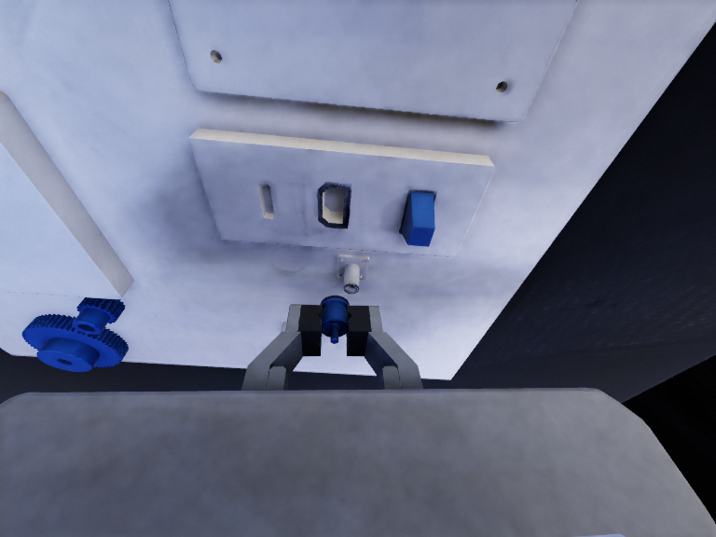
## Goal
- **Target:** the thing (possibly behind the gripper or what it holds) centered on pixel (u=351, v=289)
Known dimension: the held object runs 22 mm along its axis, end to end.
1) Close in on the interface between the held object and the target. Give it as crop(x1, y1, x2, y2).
crop(290, 230, 410, 350)
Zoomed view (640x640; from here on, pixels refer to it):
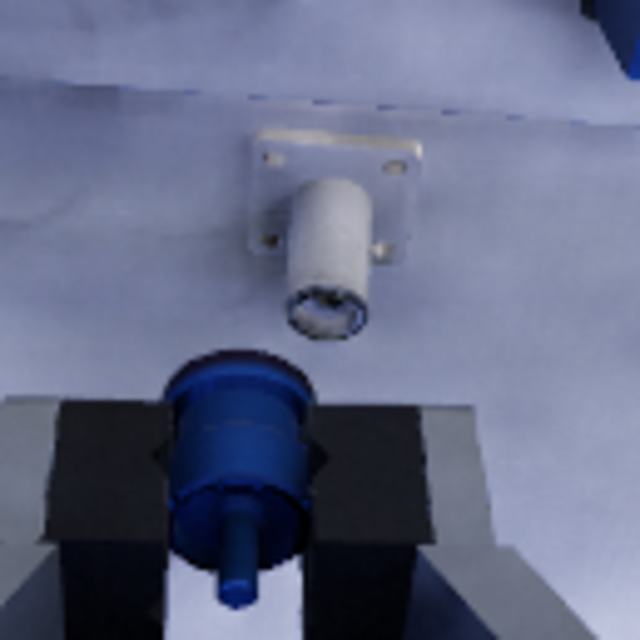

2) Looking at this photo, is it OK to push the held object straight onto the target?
No. Swing the held object's rear end 3.7° to the left and 7.5° further from the camera, pivoting on its leading end. Move the held object 8 mm to the right and 3 mm further from the camera. Then guide it straight on.

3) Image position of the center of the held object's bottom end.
(238, 401)

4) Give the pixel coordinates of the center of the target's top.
(326, 316)

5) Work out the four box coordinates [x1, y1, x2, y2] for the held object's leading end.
[160, 345, 316, 455]

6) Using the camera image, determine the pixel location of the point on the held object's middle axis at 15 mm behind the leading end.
(237, 531)

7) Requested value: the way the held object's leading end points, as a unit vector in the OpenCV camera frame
[-0.06, -0.63, 0.78]

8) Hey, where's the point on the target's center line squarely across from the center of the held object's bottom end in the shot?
(321, 425)

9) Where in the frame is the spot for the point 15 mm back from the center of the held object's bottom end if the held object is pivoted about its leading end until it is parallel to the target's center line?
(225, 544)

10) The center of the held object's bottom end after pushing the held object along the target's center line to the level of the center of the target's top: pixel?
(248, 292)
